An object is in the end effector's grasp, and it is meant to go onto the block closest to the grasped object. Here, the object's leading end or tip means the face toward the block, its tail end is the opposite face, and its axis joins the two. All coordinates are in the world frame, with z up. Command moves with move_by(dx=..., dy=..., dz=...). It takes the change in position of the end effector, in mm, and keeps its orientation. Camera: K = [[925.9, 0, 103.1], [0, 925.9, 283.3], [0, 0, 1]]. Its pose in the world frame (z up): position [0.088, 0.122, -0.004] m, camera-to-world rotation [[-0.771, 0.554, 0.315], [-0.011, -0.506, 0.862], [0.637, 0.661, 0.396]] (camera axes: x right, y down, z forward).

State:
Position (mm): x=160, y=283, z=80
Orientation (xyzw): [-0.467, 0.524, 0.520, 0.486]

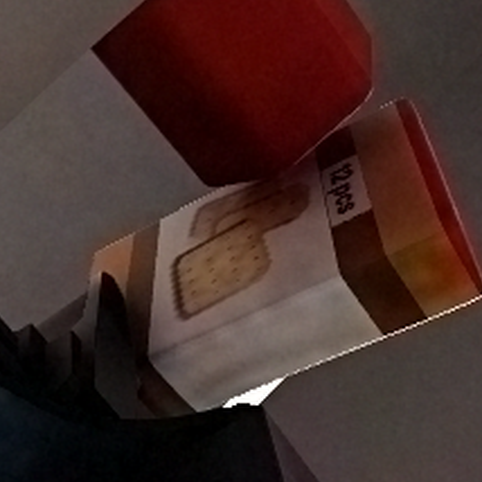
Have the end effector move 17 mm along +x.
move_by(dx=17, dy=0, dz=0)
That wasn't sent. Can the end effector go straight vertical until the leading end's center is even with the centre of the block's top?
move_by(dx=0, dy=0, dz=-5)
